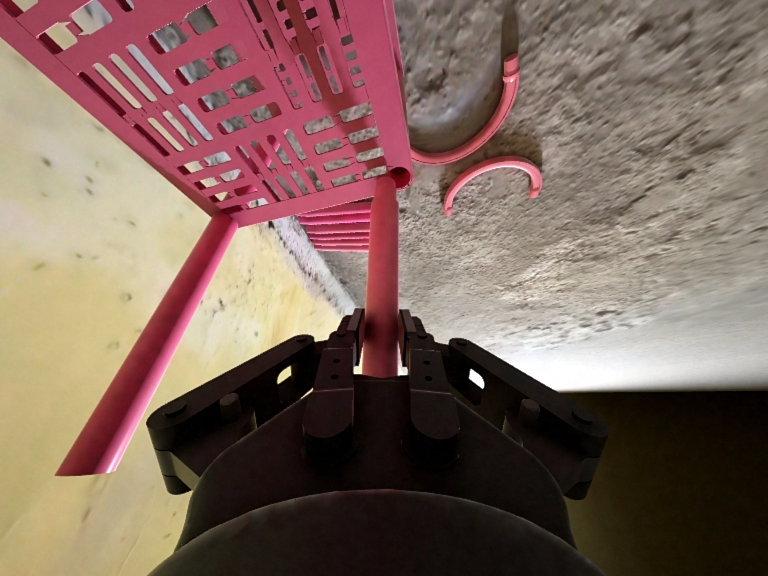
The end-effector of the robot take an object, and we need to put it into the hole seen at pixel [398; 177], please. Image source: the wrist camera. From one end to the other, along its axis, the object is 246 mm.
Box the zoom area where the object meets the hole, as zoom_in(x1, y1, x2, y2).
zoom_in(330, 140, 440, 250)
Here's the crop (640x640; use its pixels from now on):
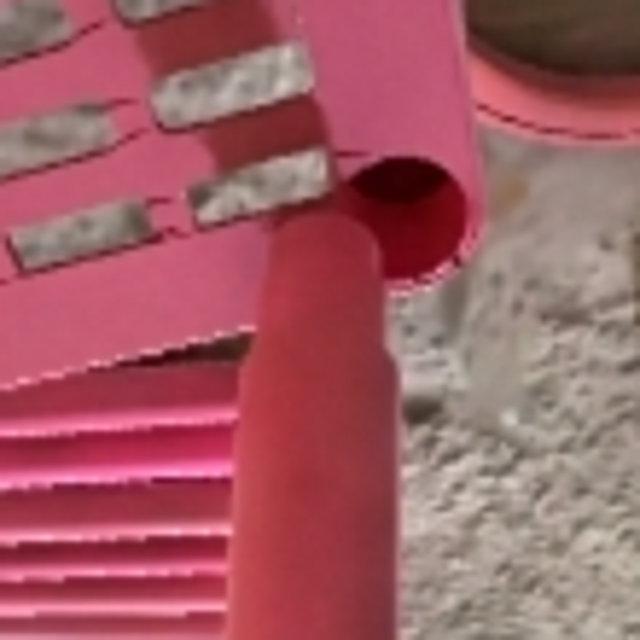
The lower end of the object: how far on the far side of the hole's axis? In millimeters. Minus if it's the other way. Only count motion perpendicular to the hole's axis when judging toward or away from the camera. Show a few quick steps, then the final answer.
Leading end at [323, 258], hole at [401, 220]
Gap along the axis ≈ 5.0 mm
Pushed straight in, it lands at [324, 239]
Its miss has a component of 16.5 px to the far side
Scale that way ≈ 5.87 px/mm
Offset = 16.5 / 5.87 = 2.8 mm
Final answer: 2.8
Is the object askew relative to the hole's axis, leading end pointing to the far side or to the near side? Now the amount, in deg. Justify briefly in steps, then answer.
If it were straight, the object would be seen about 33° from end-on
It's seen about 45° from end-on
Its tail end leans 45 - 33 = 12° to the far side, so its leading end points to the near side
Final answer: 12 deg to the near side
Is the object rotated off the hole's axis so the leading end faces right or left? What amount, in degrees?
1 deg right
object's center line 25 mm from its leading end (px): [320, 385]
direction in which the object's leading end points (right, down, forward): [0.03, -0.94, 0.35]
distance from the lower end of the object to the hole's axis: 12.6 mm
